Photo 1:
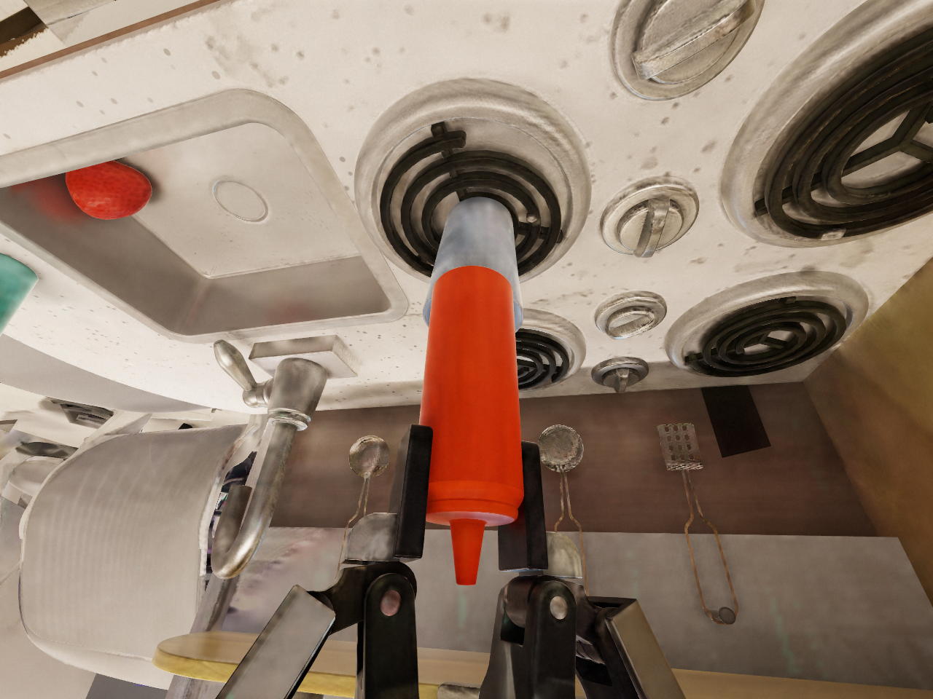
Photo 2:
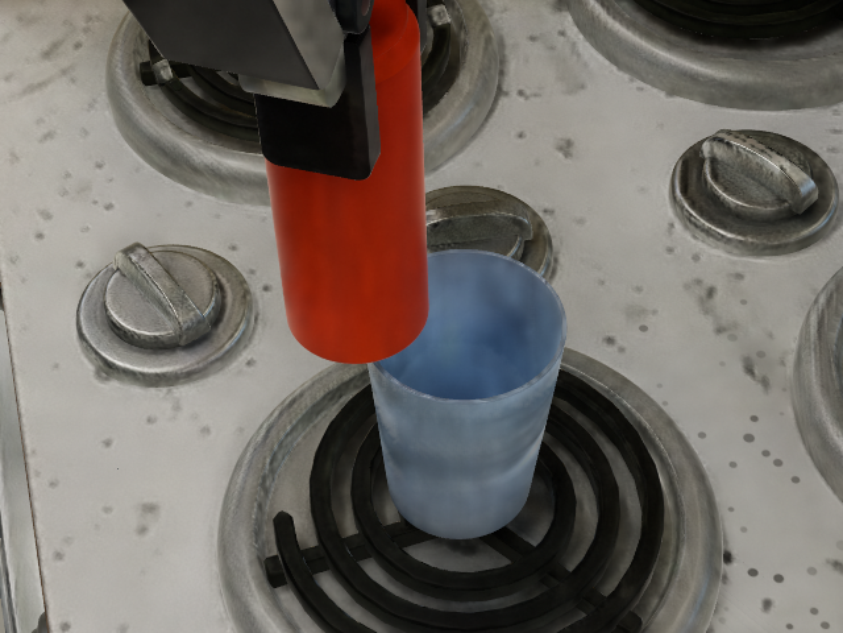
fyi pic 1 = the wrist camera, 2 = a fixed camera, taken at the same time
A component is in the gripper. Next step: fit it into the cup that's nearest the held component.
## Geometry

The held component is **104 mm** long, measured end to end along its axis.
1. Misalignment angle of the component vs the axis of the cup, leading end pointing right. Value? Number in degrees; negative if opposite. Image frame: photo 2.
0

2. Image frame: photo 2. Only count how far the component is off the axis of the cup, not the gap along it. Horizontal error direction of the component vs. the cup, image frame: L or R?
L

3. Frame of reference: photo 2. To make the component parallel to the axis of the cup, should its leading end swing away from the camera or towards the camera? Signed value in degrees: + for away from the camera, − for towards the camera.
1
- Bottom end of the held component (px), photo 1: [472, 292]
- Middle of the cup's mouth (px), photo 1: [472, 318]
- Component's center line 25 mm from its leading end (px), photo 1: [471, 342]
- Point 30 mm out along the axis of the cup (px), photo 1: [470, 373]
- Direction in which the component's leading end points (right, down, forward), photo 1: [0.03, -0.84, 0.54]
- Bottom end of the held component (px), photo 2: [358, 313]
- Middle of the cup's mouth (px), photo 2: [464, 324]
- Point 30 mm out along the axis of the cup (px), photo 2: [463, 234]
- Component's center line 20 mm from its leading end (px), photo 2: [352, 253]
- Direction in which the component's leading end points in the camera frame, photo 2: [0.03, 0.68, 0.74]
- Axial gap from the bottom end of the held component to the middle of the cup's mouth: 0.5 cm
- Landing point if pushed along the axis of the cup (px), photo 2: [359, 327]
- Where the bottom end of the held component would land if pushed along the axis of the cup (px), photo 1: [473, 283]
